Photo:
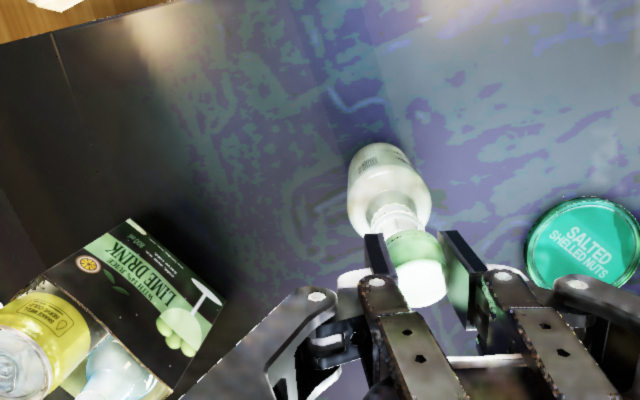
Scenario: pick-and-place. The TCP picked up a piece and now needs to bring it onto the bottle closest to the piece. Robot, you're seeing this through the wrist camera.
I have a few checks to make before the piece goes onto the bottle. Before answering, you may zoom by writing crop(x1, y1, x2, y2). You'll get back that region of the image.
crop(360, 190, 470, 300)
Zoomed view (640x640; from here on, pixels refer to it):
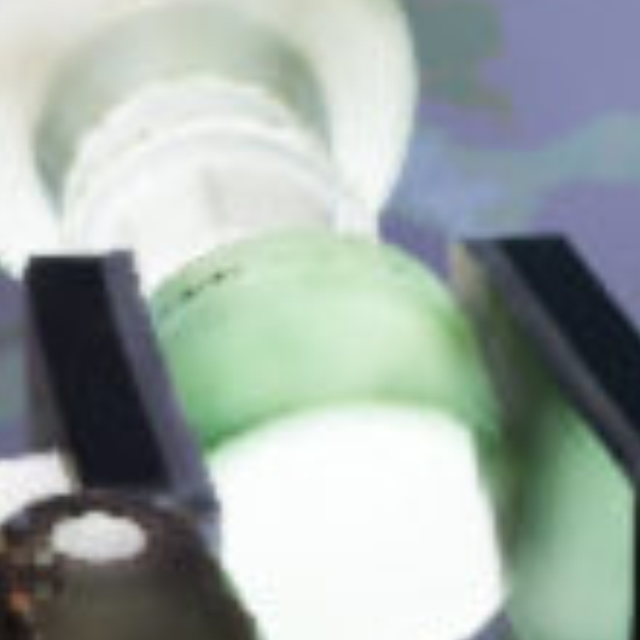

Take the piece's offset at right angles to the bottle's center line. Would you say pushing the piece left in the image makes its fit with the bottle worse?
No

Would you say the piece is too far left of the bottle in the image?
No

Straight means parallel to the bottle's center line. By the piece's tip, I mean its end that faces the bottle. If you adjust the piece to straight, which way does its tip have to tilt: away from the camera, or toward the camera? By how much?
Away from the camera, 15 degrees

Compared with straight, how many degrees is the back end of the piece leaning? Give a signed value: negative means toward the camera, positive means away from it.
+15°

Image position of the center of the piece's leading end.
[288, 372]

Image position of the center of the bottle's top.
[242, 359]

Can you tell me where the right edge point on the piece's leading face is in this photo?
[463, 326]

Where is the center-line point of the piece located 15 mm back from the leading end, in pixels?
[330, 512]

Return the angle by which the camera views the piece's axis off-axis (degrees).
39 degrees

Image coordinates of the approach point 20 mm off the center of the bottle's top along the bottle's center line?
[276, 480]

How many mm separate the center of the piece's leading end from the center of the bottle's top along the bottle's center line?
4 mm

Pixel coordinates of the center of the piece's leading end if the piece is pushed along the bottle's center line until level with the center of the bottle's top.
[281, 351]

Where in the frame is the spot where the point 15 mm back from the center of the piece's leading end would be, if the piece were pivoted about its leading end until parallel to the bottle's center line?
[317, 464]
